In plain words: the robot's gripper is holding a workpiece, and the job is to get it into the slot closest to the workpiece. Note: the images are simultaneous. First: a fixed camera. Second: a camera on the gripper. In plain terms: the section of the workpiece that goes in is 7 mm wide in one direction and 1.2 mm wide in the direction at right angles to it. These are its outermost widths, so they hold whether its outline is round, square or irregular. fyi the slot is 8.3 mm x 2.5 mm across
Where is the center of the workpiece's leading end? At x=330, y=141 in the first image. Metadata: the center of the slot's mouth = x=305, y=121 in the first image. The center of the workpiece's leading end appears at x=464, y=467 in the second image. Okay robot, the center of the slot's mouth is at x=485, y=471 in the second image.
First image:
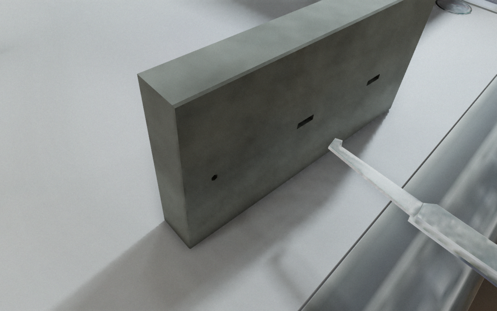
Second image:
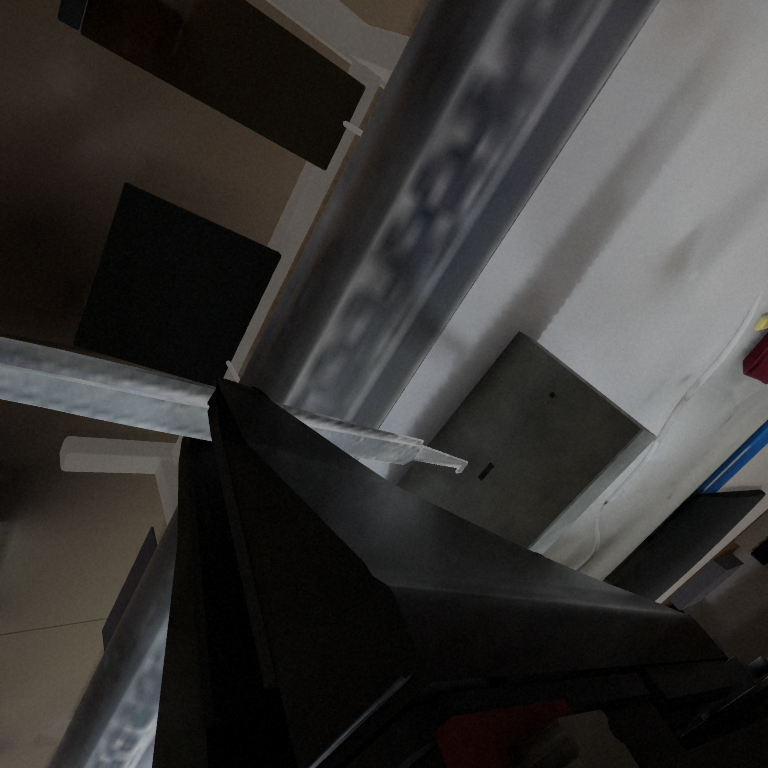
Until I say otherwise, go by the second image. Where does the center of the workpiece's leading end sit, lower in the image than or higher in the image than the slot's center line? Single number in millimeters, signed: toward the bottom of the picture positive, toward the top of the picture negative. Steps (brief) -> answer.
Leading end at x=464, y=467, slot at x=485, y=471
Gap along the axis ≈ 10.8 mm
Pushed straight in, it lands at x=479, y=470
Its miss has a component of 0.2 px toward the top of the picture
Scale that way ≈ 2.48 px/mm
Offset = 0.2 / 2.48 = 0.1 mm
Answer: -0.1

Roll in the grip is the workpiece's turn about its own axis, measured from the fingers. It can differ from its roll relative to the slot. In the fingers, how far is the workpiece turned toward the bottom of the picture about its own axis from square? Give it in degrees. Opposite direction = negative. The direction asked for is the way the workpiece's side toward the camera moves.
-1

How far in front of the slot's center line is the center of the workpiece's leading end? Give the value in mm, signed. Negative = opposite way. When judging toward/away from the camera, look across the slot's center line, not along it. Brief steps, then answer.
The second image: leading end at x=464, y=467, slot at x=485, y=471
The first image: leading end at x=330, y=141, slot at x=305, y=121
Let g be the gap along the axis, d the offset away from the second image's camera, and s the offset downward in the second image
s ≈ -0.1 mm
In the second image it looks 8.3 mm out along the axis: 0.53 g + 0.85 d = 8.3
In the first image it looks 11.1 mm out along the axis: 0.9 g + 0.42 d + 0.07 s = 11.1
Solving: g = 11.0 mm, d = 2.9 mm
Answer: -2.9

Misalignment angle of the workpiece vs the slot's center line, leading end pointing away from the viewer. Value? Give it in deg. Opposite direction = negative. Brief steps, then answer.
If it were straight, the workpiece would be seen about 34° from end-on
It's seen about 31° from end-on
Its tail end leans 34 - 31 = 3° toward the viewer, so its leading end points away from the viewer
Answer: 3
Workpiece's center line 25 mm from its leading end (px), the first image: x=391, y=184
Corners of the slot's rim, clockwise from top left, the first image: x=297, y=123, x=314, y=114, x=312, y=119, x=296, y=129
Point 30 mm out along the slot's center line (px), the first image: x=376, y=172
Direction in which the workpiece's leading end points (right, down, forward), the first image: [-0.64, -0.55, 0.53]
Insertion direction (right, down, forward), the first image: [-0.66, -0.57, 0.49]
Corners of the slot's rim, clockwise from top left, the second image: x=490, y=462, x=494, y=466, x=481, y=481, x=477, y=476
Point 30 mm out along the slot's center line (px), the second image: x=441, y=463
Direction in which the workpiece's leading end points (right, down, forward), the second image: [0.63, 0.22, 0.74]
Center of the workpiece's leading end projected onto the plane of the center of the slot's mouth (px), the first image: x=307, y=125

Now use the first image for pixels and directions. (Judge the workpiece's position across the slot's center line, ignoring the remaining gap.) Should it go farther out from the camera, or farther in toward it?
Farther in toward the camera, 3.1 mm.

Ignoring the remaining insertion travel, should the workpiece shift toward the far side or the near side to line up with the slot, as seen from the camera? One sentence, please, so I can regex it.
It should shift toward the near side.
